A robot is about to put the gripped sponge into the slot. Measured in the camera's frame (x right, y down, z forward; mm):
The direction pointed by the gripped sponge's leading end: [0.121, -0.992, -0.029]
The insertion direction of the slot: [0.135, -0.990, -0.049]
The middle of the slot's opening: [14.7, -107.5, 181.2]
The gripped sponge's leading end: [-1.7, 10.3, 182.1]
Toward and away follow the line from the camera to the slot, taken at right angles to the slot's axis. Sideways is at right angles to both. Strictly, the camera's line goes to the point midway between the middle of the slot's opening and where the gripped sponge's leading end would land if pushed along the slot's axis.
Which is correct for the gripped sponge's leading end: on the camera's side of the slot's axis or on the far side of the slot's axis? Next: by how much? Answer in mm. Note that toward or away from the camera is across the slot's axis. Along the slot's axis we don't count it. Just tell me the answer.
4.9 mm to the camera's side
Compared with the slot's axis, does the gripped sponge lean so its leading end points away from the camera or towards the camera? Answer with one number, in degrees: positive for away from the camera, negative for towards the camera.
1
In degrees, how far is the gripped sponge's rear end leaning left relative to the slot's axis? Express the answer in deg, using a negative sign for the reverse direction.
-1
